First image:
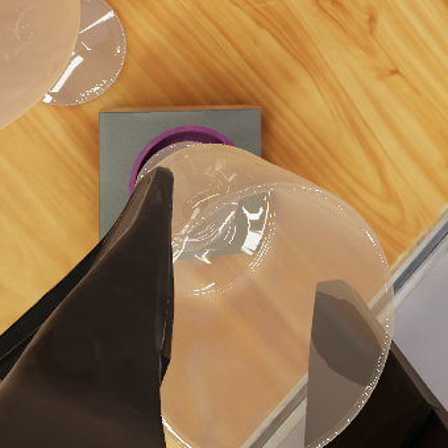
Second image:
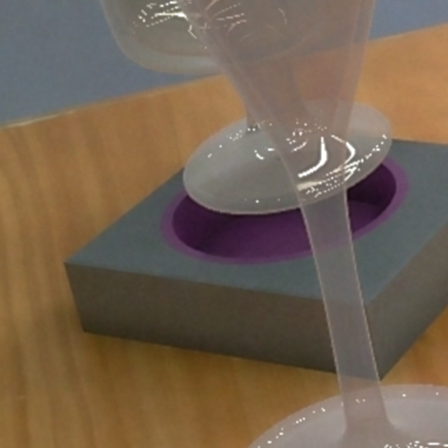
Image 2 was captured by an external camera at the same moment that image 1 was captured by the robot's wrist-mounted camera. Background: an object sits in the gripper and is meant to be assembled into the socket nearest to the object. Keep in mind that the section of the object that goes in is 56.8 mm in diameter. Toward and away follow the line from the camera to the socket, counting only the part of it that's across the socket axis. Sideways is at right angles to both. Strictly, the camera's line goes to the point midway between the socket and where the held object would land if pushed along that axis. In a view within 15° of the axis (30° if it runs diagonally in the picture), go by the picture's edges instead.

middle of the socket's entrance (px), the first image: (189, 185)
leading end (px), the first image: (186, 194)
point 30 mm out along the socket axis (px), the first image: (199, 203)
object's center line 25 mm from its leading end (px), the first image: (197, 209)
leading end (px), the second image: (290, 162)
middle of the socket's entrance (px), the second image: (284, 201)
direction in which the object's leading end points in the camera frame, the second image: [0.18, 0.84, 0.51]
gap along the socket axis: 11.6 mm
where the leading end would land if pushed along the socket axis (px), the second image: (298, 200)
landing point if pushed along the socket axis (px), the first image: (183, 187)
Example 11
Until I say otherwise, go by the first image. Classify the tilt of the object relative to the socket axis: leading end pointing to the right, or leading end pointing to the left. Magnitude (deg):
3.6° left
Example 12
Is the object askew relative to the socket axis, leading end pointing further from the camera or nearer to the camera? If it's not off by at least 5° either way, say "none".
none
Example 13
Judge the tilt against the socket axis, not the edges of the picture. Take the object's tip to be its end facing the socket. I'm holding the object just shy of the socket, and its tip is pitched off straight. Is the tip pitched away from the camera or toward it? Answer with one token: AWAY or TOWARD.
AWAY
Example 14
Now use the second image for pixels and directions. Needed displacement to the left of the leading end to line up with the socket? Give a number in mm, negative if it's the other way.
3.6
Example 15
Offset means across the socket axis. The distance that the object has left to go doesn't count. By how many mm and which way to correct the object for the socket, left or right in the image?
3.6 mm left
